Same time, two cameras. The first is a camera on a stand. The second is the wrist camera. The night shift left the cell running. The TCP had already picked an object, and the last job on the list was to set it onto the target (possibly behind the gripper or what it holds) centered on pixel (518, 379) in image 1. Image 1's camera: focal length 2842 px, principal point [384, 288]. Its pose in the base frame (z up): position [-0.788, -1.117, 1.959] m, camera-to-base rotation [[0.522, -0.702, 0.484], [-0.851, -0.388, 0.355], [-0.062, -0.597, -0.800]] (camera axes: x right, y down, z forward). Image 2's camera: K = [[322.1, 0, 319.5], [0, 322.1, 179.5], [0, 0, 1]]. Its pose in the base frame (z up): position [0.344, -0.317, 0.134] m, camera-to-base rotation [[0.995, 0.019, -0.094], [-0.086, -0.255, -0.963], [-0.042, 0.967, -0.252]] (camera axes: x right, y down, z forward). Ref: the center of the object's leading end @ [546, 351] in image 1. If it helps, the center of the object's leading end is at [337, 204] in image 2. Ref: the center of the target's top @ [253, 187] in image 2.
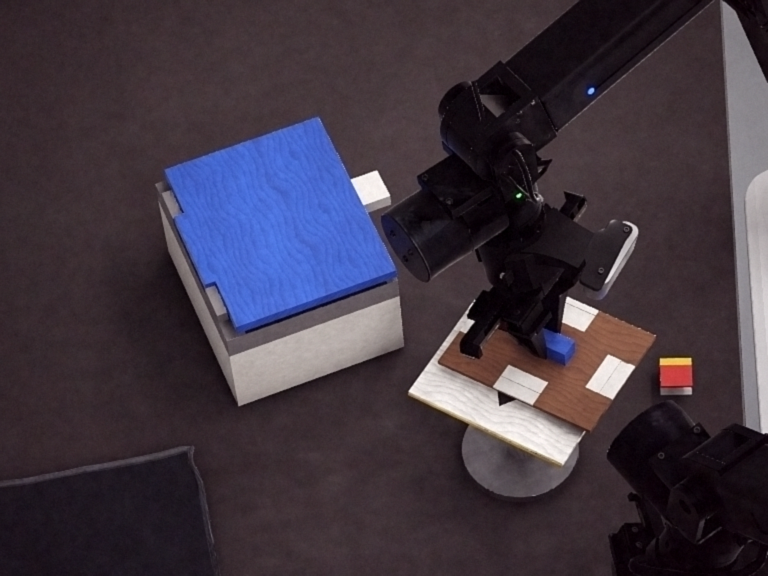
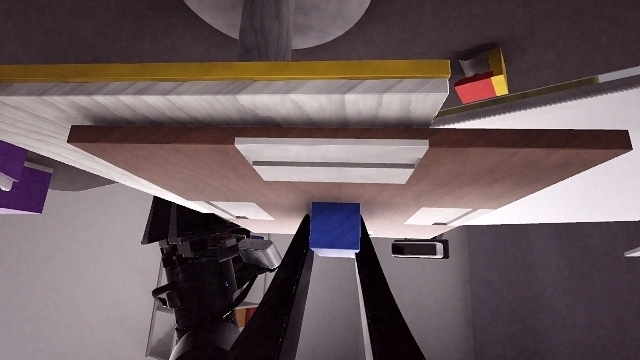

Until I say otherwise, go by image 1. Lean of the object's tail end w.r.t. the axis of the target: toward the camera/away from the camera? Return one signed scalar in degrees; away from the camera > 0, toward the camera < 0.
+0.9

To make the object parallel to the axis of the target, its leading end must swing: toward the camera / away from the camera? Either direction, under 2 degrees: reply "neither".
neither

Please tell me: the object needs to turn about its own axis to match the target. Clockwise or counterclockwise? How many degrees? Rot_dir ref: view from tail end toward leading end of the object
0.7 degrees counterclockwise

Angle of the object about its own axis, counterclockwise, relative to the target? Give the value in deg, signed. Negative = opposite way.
-0.7

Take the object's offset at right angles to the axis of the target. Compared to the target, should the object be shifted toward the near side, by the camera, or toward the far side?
Toward the near side, 23.2 mm.

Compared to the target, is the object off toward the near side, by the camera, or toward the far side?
Toward the far side, 23.2 mm.

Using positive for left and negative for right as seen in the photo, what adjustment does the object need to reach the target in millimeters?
+23.5 mm

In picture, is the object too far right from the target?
Yes

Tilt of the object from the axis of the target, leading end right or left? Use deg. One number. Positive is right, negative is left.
+1.5

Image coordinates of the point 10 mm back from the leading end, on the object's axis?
[546, 343]

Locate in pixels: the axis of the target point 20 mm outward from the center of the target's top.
[517, 364]

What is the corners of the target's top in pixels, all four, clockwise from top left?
[475, 297], [628, 366], [562, 464], [407, 391]

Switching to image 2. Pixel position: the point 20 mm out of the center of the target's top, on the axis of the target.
[248, 240]

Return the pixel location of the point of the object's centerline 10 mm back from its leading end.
[336, 229]

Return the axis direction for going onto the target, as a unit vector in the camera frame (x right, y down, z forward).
[0.04, -0.97, 0.25]

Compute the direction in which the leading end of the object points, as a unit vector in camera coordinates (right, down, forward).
[0.04, -0.96, 0.28]

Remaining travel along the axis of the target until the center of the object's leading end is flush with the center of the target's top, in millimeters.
4.2 mm

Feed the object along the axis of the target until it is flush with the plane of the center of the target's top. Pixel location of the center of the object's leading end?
[337, 194]

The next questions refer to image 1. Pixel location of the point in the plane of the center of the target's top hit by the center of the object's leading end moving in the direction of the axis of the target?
[546, 354]
